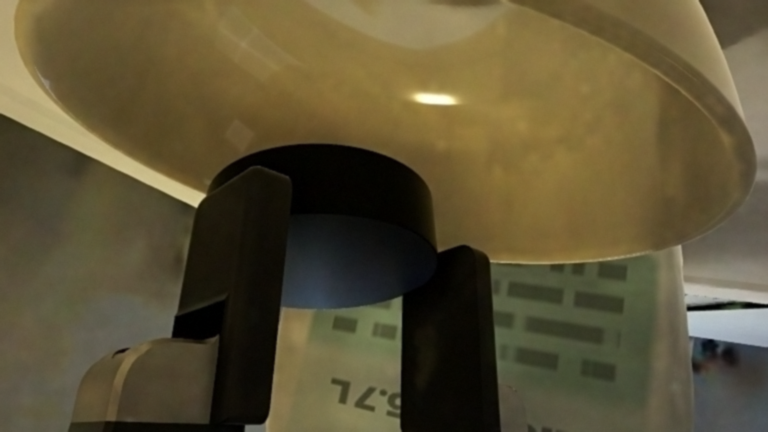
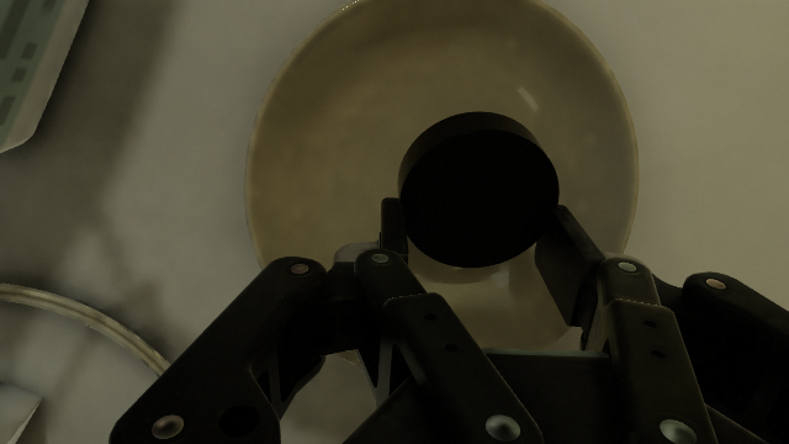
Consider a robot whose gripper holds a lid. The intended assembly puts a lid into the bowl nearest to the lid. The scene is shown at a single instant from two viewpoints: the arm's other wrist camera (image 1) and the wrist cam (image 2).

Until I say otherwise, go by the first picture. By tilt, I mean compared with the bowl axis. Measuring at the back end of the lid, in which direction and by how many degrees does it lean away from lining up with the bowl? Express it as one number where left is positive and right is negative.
-11°
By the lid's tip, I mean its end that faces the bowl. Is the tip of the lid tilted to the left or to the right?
The tip is tilted to the left.
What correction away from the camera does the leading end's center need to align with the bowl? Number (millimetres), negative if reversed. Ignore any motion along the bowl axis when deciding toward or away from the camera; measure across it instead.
-1.7
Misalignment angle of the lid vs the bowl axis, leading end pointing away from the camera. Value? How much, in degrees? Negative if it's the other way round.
+16
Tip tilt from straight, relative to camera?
16° away from the camera.
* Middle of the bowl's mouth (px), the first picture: (370, 179)
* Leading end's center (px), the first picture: (322, 209)
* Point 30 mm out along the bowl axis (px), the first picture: (340, 312)
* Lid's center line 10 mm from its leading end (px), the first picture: (321, 250)
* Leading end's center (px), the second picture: (471, 182)
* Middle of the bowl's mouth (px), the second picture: (446, 195)
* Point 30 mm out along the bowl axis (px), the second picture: (463, 213)
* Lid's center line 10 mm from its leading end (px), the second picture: (476, 197)
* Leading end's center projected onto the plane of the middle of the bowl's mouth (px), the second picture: (466, 178)
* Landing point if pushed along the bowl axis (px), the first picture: (330, 172)
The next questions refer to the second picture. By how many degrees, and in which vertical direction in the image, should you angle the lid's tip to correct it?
20° down
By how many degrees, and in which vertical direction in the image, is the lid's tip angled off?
20° up
